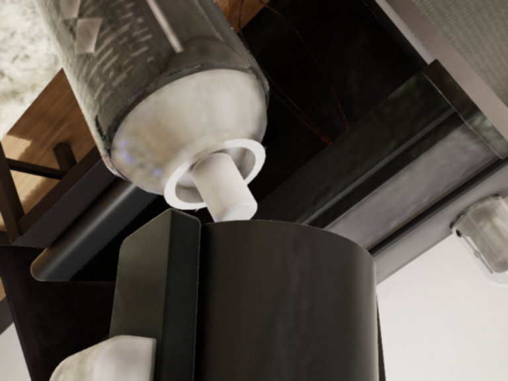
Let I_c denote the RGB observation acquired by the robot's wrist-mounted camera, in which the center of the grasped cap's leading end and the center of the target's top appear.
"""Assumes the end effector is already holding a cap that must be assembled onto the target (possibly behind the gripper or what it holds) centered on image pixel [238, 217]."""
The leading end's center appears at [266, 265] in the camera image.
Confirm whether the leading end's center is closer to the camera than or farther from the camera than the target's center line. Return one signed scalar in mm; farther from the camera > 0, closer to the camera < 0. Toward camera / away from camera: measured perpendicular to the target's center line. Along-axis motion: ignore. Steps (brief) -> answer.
Leading end at [266, 265], target at [238, 217]
Gap along the axis ≈ 16.2 mm
Pushed straight on, it lands at [237, 211]
Its miss has a component of 5.7 px closer to the camera
Scale that way ≈ 1.61 px/mm
Offset = 5.7 / 1.61 = 3.5 mm
Answer: -3.5
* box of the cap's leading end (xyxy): [160, 218, 375, 299]
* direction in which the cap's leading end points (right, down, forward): [0.08, -0.88, 0.48]
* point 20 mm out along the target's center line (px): [274, 283]
